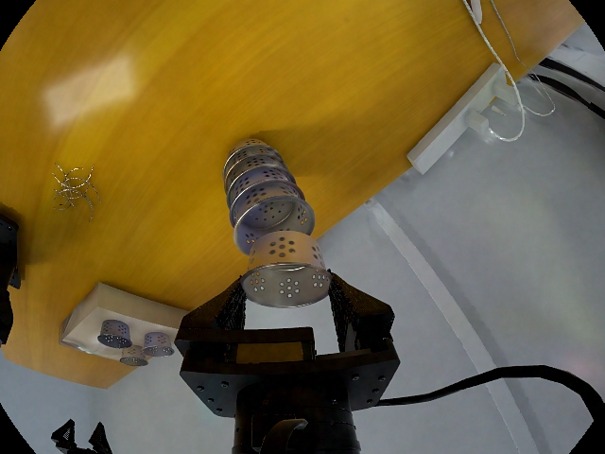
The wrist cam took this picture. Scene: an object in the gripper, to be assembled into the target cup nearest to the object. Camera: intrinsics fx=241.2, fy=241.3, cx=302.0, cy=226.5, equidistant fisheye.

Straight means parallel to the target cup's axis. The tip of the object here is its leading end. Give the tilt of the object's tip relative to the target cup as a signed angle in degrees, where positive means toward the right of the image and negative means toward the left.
+16°
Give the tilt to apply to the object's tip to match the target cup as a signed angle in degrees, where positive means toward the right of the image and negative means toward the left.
-16°
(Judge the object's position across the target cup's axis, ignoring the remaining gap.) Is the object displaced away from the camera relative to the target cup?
Yes
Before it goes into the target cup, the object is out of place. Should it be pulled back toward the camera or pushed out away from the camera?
Pulled back
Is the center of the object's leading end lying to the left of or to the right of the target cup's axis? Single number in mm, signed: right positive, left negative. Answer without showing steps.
+1.2
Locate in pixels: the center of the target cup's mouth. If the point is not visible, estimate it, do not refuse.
(276, 231)
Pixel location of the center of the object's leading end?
(285, 252)
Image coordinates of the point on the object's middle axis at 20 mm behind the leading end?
(286, 272)
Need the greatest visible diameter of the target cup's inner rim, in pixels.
78 px
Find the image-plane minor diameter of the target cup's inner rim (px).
53 px
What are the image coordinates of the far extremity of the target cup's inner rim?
(284, 253)
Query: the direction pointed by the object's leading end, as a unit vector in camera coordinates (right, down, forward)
[-0.07, -0.74, 0.67]
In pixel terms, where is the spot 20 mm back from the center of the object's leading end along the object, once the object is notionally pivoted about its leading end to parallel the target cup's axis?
(292, 270)
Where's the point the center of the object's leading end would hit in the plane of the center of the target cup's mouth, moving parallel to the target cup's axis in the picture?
(280, 238)
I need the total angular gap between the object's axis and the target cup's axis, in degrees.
16 degrees
